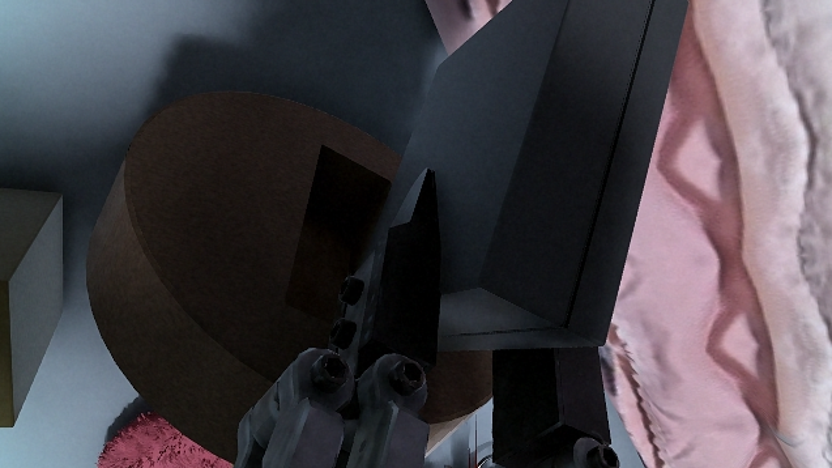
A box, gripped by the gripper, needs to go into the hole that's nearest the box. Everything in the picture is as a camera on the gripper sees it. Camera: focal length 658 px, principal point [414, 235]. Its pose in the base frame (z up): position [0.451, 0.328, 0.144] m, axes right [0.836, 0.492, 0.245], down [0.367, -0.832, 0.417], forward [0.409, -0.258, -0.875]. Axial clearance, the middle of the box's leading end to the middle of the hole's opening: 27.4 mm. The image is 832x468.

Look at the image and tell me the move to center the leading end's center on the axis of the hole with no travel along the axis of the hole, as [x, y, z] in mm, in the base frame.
[-13.0, 2.4, -7.6]
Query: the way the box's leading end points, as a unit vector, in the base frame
[0.08, -0.58, -0.81]
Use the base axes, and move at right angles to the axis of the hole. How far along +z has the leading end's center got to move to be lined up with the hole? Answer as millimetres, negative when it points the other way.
-7.6
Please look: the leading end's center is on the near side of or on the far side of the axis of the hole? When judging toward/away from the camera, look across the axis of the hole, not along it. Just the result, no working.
Near side
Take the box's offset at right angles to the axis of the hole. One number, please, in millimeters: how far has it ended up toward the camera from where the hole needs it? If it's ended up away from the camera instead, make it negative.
+1.6 mm
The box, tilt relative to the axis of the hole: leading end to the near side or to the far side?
Far side
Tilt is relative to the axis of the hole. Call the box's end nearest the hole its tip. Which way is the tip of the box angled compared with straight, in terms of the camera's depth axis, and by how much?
Away from the camera, 35.5°
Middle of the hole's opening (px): [347, 231]
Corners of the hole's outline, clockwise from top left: [321, 143], [391, 181], [381, 346], [283, 303]
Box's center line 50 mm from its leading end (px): [537, 152]
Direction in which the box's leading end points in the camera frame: [-0.42, 0.17, 0.89]
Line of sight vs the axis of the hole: 55.8 deg
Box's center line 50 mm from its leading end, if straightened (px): [548, 62]
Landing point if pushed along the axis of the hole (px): [384, 264]
